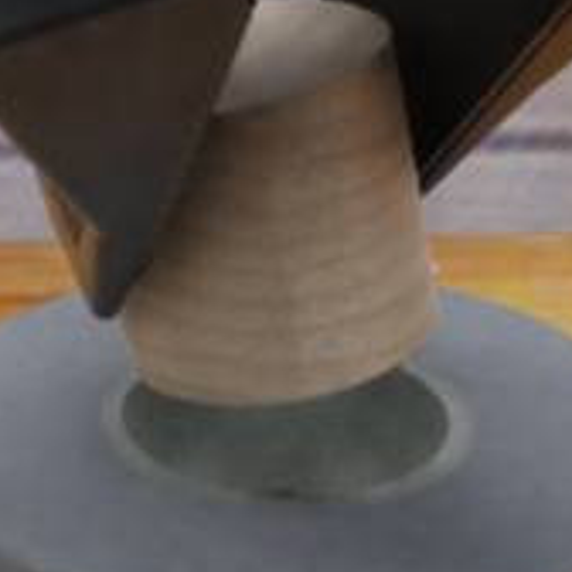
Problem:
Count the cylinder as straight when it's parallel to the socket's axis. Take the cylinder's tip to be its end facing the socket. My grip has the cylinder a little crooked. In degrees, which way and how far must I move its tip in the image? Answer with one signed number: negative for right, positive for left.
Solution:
10°
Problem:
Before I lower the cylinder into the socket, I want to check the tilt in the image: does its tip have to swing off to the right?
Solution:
No
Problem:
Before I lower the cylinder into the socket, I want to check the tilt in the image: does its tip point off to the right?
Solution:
Yes
